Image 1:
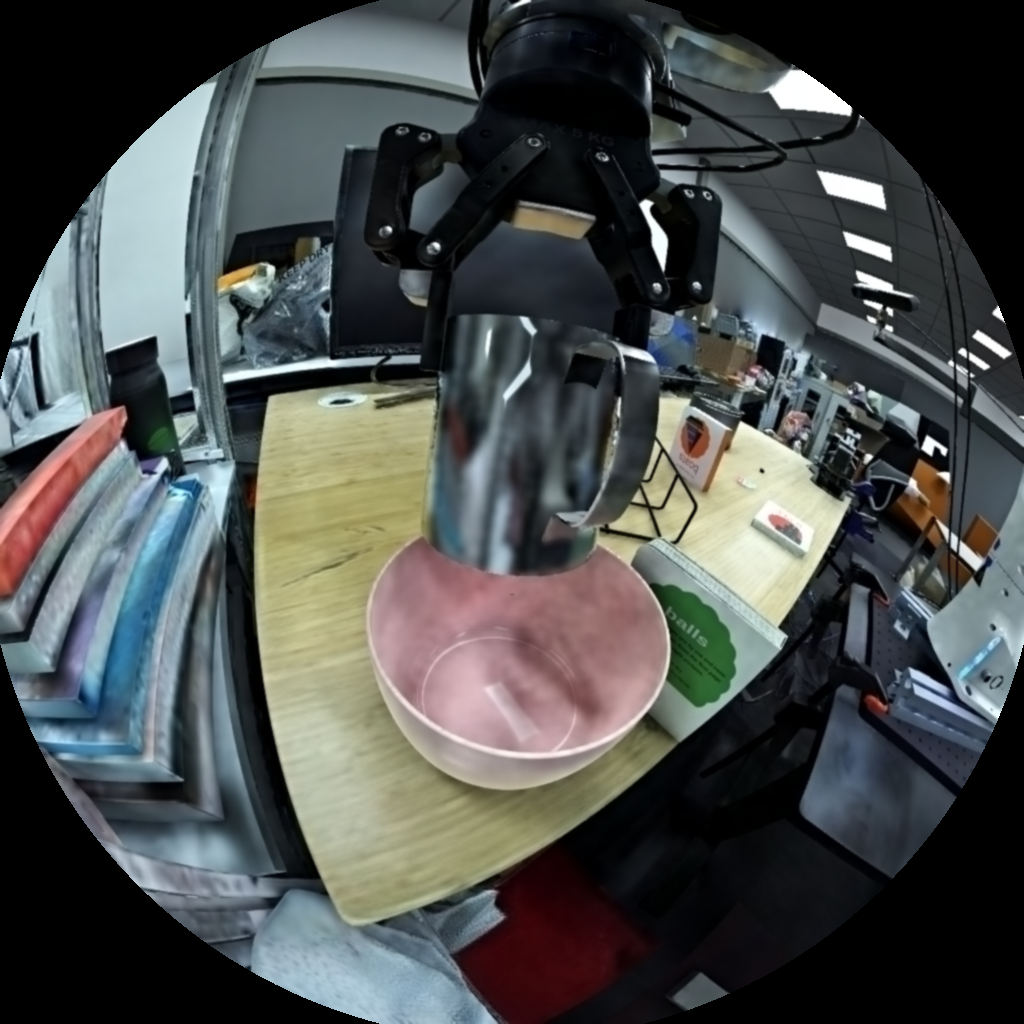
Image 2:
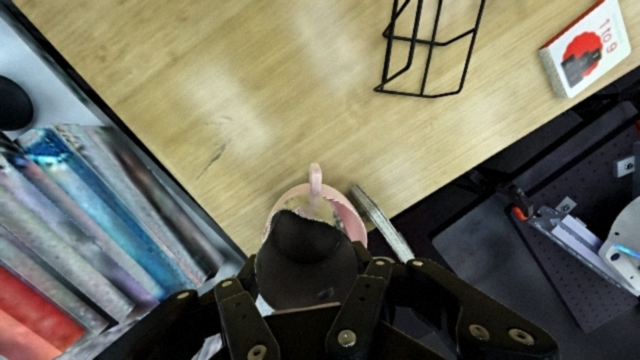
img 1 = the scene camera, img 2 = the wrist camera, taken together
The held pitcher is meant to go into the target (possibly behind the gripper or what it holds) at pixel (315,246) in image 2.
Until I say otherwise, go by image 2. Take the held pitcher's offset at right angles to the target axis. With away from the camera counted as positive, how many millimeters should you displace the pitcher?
31.5 mm

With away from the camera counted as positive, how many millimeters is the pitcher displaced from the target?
-31.5 mm

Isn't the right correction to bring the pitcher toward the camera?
No

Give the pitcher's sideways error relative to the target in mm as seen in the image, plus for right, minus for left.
-7.6 mm

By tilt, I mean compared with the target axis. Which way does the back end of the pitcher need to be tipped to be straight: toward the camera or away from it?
The back end needs to be tipped away from the camera.
